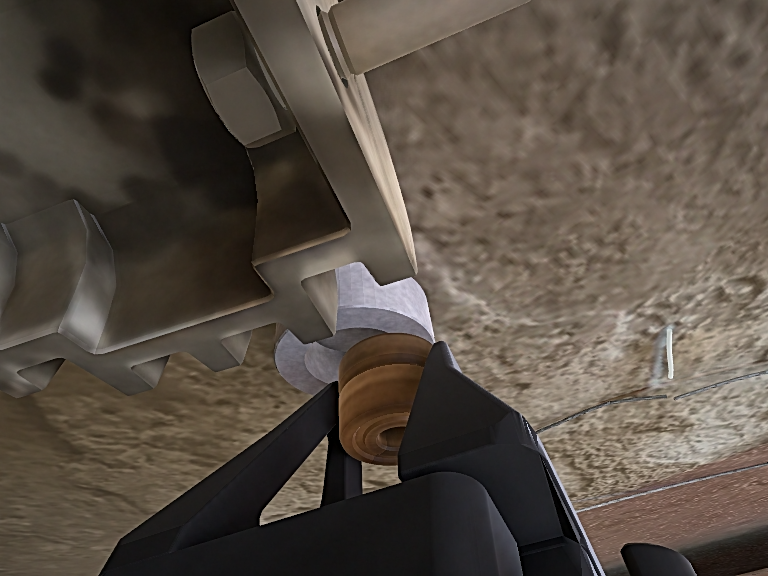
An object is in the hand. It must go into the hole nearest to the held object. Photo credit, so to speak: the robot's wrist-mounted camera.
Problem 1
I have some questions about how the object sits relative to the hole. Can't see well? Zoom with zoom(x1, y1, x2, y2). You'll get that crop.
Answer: zoom(280, 170, 620, 510)
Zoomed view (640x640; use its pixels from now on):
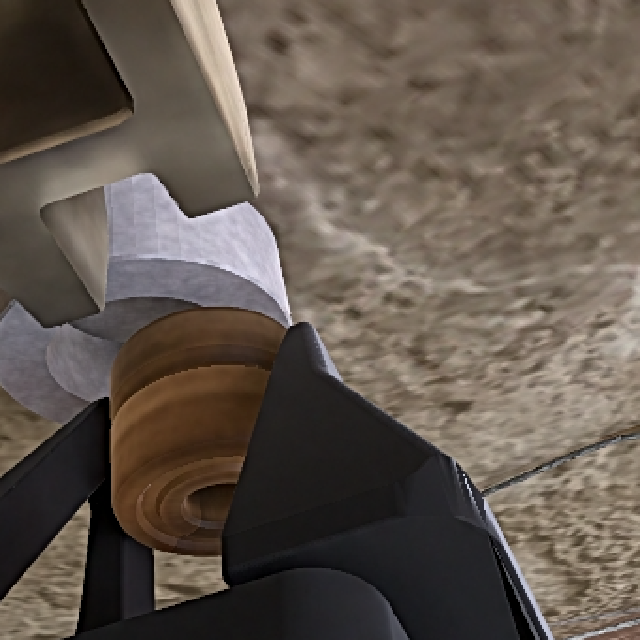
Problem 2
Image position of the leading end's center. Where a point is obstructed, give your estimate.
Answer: [207, 368]
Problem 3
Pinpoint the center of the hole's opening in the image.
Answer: [143, 356]
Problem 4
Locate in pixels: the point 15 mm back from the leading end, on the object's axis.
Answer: [216, 442]
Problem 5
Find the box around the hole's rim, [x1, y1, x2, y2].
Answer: [46, 296, 238, 408]
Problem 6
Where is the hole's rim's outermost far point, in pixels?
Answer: [150, 407]
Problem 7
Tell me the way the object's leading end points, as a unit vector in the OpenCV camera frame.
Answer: [-0.08, -0.67, 0.74]
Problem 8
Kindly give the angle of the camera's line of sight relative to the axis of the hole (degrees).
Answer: 55
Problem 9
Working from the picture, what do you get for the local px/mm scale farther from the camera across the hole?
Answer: 3.2
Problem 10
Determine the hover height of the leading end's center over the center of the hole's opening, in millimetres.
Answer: 7.2
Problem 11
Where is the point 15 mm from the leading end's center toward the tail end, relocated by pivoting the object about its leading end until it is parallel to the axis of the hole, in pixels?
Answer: [216, 446]
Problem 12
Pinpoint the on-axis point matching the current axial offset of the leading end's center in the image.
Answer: [145, 390]
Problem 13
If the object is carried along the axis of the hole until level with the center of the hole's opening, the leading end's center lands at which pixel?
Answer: [203, 333]
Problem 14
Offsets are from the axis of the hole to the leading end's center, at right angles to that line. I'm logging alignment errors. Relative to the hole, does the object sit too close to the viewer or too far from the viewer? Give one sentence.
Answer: It sits too close to the viewer.
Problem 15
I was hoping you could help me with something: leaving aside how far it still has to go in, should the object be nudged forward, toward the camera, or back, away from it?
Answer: back
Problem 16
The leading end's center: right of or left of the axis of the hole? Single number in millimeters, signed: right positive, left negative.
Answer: 11.1
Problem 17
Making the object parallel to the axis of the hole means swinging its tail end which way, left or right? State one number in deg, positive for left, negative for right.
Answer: 0
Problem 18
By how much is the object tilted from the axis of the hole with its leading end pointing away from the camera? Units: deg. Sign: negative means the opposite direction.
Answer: 5
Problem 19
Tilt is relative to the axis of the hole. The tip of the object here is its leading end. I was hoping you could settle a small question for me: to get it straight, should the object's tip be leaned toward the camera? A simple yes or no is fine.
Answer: Yes
